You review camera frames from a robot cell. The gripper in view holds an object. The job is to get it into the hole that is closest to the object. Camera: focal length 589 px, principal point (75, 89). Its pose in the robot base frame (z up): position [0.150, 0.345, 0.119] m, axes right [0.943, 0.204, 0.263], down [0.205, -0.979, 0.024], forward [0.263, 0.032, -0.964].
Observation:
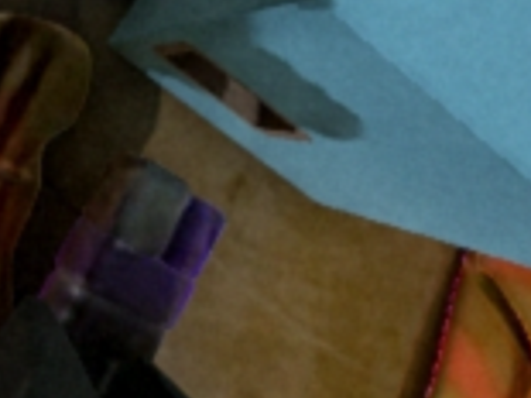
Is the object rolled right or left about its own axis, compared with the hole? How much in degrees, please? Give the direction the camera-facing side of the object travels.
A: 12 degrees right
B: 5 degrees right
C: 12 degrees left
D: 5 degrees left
A
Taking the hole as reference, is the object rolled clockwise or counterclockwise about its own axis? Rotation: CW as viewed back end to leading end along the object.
Clockwise
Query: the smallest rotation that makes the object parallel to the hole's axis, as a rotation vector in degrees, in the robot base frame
[1, -1, -4]
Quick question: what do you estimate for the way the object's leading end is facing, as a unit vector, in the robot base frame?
[0.32, 0.95, -0.02]
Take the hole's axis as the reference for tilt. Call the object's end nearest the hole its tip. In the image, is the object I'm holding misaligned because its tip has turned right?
No
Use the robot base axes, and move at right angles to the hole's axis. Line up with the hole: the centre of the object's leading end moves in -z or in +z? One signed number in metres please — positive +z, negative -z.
0.0037
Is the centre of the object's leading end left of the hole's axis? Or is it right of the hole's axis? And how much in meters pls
Left, 0.0001 m
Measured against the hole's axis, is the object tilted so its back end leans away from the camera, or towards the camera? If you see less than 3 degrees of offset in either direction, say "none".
none
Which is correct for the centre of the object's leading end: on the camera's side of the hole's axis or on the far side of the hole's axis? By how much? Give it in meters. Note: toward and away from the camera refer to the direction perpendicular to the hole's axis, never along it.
Can't tell exactly from this view: probably between 0.0000 m and 0.0100 m to the far side. I'd look again from closer, or from another side.
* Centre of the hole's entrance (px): (228, 92)
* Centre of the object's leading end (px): (174, 177)
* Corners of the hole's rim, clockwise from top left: (161, 55), (195, 50), (301, 133), (256, 128)
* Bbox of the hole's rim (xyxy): [161, 50, 301, 133]
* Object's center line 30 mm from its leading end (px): (92, 331)
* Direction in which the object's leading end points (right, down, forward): [0.49, -0.86, 0.14]
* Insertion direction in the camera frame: [0.56, -0.82, 0.13]
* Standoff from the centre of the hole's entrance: 0.0172 m
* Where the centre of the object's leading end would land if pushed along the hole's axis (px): (225, 97)
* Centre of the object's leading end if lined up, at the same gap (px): (176, 175)
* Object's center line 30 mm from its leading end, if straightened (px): (80, 324)
